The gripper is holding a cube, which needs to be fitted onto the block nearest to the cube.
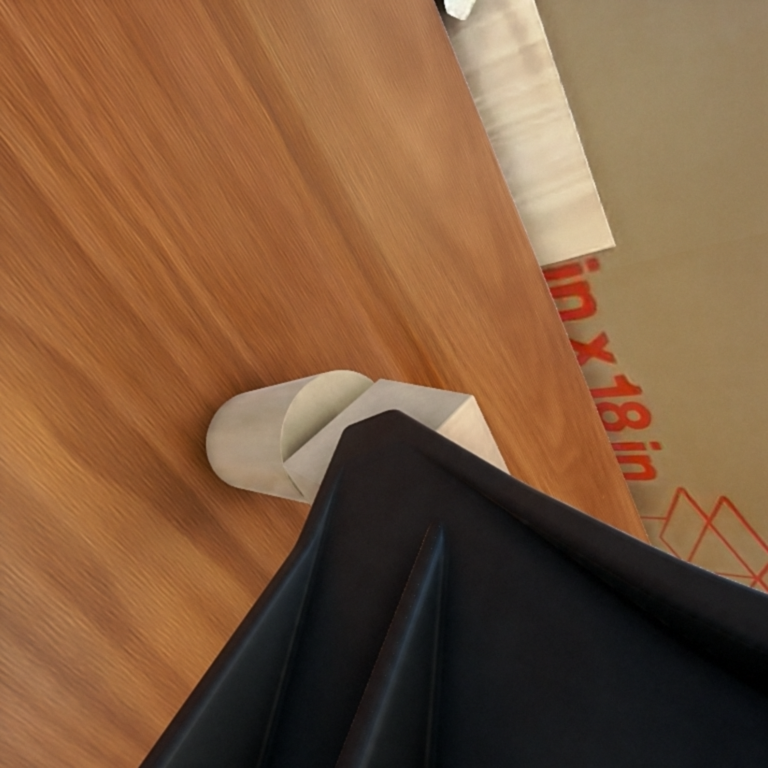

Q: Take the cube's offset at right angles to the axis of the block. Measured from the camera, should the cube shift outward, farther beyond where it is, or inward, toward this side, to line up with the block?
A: Inward

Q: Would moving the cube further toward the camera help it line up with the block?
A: Yes

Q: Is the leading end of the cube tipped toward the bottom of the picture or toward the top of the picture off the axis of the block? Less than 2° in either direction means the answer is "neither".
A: up

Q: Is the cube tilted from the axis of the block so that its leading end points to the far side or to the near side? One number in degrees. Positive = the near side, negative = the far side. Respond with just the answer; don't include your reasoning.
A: -1

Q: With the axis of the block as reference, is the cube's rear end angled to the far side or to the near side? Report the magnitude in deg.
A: near side, 1°

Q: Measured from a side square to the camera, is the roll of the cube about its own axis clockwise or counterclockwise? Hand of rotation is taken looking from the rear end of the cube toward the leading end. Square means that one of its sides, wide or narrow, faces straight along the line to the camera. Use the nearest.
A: clockwise

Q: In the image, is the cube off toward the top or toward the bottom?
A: Bottom

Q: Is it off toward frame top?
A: No

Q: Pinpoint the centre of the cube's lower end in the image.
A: (365, 470)

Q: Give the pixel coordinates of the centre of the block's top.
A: (342, 439)

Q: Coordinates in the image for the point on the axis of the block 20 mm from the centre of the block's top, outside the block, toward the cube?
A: (400, 450)

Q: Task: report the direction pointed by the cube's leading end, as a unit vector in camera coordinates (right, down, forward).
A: [-0.60, -0.13, 0.79]

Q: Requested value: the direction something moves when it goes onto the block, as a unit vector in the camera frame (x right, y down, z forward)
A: [-0.63, -0.04, 0.77]

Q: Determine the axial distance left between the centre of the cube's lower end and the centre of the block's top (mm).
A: 7.5 mm

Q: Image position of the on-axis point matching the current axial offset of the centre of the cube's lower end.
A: (362, 443)

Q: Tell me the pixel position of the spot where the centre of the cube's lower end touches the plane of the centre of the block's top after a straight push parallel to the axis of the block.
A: (345, 465)
